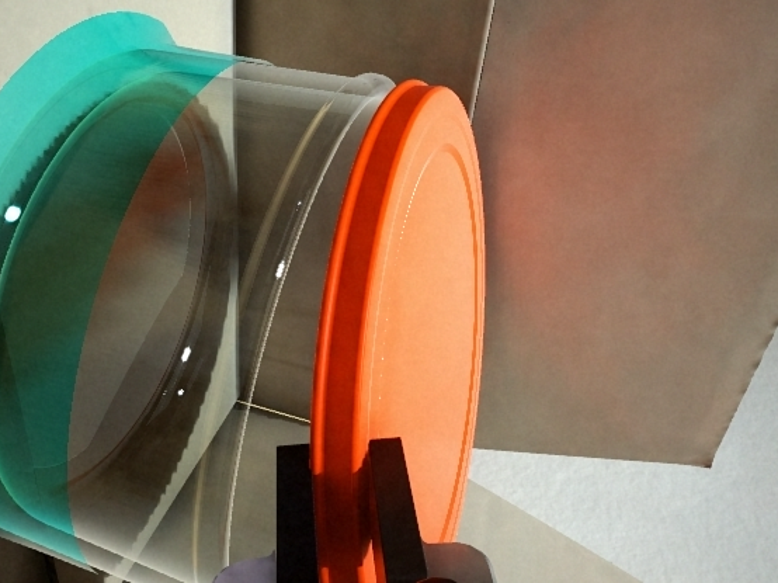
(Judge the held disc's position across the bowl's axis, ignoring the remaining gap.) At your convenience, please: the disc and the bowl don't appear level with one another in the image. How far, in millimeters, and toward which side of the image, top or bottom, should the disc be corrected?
Toward the bottom, 2.5 mm

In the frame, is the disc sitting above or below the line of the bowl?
Above

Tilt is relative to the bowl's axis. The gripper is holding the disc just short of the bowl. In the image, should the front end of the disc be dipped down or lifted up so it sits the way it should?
up

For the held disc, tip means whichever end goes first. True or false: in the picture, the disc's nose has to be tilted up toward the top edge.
True

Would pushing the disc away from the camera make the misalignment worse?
Yes

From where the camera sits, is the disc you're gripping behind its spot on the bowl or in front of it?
Behind

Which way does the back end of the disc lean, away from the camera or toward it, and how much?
Toward the camera, 9 degrees.

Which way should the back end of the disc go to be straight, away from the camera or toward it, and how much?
Away from the camera, 9 degrees.

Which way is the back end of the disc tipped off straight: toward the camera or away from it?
The back end is tipped toward the camera.
